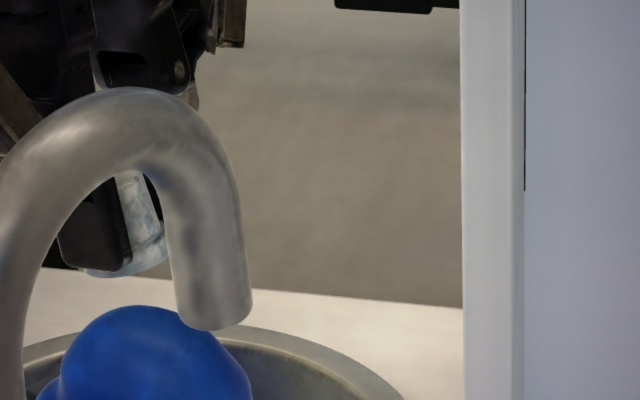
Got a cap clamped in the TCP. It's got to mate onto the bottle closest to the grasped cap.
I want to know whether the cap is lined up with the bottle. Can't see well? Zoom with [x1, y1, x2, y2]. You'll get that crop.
[50, 210, 190, 350]
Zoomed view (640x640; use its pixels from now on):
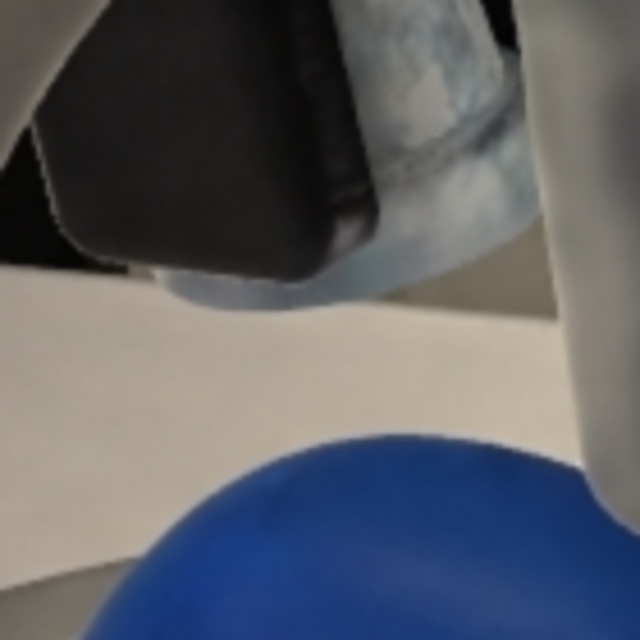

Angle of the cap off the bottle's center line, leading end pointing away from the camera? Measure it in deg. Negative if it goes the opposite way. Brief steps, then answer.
If it were straight, the cap would be seen about 60° from end-on
It's seen about 69° from end-on
Its back end leans 69 - 60 = 9° farther from the camera, so its leading end points closer to the camera
Final answer: -9

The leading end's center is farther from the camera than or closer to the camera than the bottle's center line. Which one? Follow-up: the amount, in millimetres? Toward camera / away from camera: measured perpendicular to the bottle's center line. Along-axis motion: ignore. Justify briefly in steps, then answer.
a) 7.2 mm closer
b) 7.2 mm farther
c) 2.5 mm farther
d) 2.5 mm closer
Leading end at (358, 225), bottle at (405, 486)
Gap along the axis ≈ 17.3 mm
Pushed straight on, it lands at (379, 468)
Its miss has a component of 21.0 px farther from the camera
Scale that way ≈ 8.47 px/mm
Offset = 21.0 / 8.47 = 2.5 mm
Final answer: c

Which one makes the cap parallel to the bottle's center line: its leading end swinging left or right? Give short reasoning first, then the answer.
Leading end at (358, 225)
10 mm back along its center line: (319, 76)
If it were straight, that would be at (346, 83)
The difference has a component of 26.4 px left
At about 16.59 px/mm, that's 26.4 / 16.59 = 1.6 mm
Its back end leans asin(1.6 / 10) = 9° that way, so its leading end points right
Final answer: Left

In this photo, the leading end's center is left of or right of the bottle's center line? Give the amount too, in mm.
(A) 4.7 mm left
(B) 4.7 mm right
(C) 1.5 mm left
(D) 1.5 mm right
C

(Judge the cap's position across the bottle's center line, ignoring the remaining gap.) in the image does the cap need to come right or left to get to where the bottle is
right
